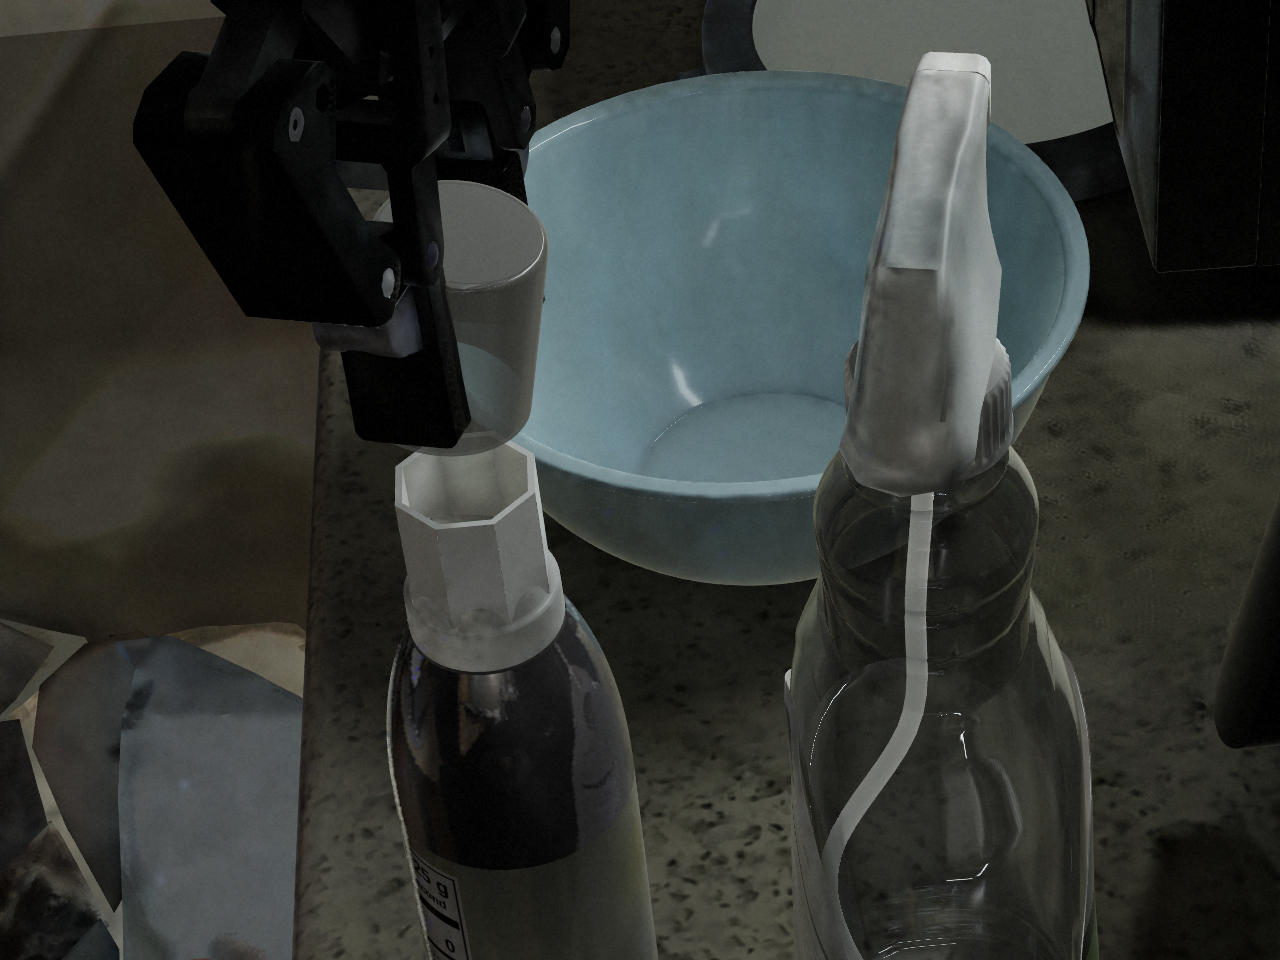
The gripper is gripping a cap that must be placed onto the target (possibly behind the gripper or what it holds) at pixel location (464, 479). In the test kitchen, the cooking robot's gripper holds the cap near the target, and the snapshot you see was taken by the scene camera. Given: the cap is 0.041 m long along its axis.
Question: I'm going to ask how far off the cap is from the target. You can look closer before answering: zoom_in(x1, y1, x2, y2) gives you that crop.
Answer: zoom_in(200, 220, 690, 710)
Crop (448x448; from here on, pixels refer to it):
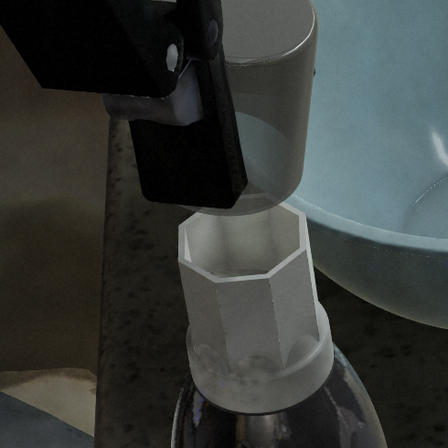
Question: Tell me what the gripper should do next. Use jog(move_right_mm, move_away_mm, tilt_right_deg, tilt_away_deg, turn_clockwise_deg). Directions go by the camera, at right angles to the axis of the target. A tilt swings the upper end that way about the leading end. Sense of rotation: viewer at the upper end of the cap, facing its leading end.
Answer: jog(1.8, -2.2, -12, 2, 0)
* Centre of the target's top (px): (241, 237)
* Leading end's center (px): (220, 160)
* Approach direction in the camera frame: [0.09, 0.74, 0.67]
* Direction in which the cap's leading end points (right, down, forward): [-0.13, 0.74, 0.66]
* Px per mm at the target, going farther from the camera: 3.0
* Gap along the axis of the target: 21 mm
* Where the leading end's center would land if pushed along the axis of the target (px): (232, 232)
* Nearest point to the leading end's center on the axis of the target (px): (229, 165)
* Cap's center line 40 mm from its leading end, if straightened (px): (195, 13)
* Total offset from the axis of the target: 3 mm
